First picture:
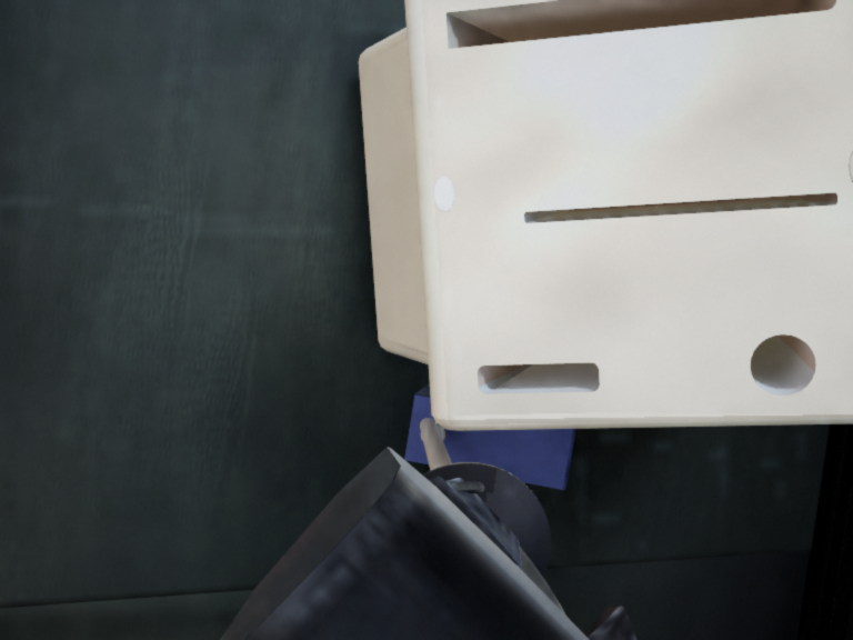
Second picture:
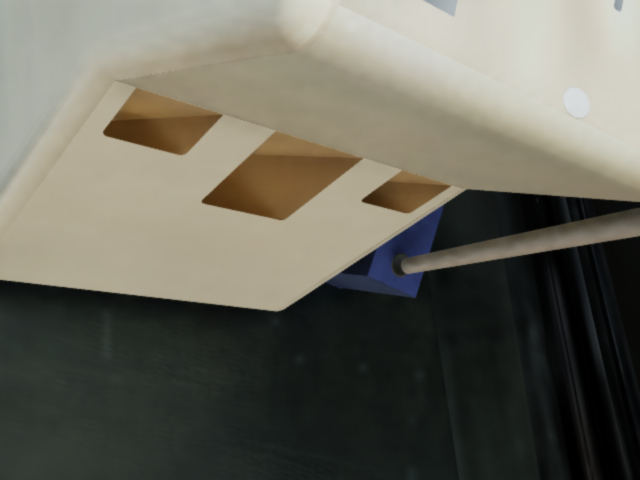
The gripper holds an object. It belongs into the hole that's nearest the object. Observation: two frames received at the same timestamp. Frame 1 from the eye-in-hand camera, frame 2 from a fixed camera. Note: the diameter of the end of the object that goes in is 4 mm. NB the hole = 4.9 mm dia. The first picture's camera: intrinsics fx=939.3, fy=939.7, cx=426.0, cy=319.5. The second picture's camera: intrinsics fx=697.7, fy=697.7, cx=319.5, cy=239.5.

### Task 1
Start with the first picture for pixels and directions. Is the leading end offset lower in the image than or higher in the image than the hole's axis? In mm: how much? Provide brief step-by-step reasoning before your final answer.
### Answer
Leading end at (427, 424), hole at (432, 434)
Gap along the axis ≈ 4.7 mm
Pushed straight in, it lands at (430, 421)
Its miss has a component of 12.1 px toward the top of the picture
Scale that way ≈ 4.32 px/mm
Offset = 12.1 / 4.32 = 2.8 mm
=> Higher, 2.8 mm
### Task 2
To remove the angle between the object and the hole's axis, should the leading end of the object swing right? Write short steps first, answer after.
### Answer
Leading end at (427, 424)
30 mm back along its center line: (438, 458)
If it were straight, that would be at (406, 446)
The difference has a component of 31.6 px right
At about 5.11 px/mm, that's 31.6 / 5.11 = 6.2 mm
Its tail end leans asin(6.2 / 30) = 12° that way, so its leading end points left
=> Yes
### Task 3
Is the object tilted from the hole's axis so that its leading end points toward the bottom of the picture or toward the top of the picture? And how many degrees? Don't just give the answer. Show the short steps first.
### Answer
Leading end at (427, 424)
30 mm back along its center line: (438, 458)
If it were straight, that would be at (406, 446)
The difference has a component of 12.0 px toward the bottom of the picture
At about 5.14 px/mm, that's 12.0 / 5.14 = 2.3 mm
Its tail end leans asin(2.3 / 30) = 4° that way, so its leading end points toward the top of the picture
=> Up, 4°
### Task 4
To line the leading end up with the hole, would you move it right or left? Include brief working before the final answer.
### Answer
Leading end at (427, 424), hole at (432, 434)
Gap along the axis ≈ 4.7 mm
Pushed straight in, it lands at (430, 421)
Its miss has a component of 2.6 px left
Scale that way ≈ 4.3 px/mm
Offset = 2.6 / 4.3 = 0.6 mm
=> Right
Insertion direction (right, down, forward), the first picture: [0.14, -0.03, 0.99]
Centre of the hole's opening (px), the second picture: (400, 265)
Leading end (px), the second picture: (404, 266)
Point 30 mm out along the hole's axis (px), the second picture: (497, 272)
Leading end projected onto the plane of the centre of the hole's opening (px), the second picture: (391, 265)
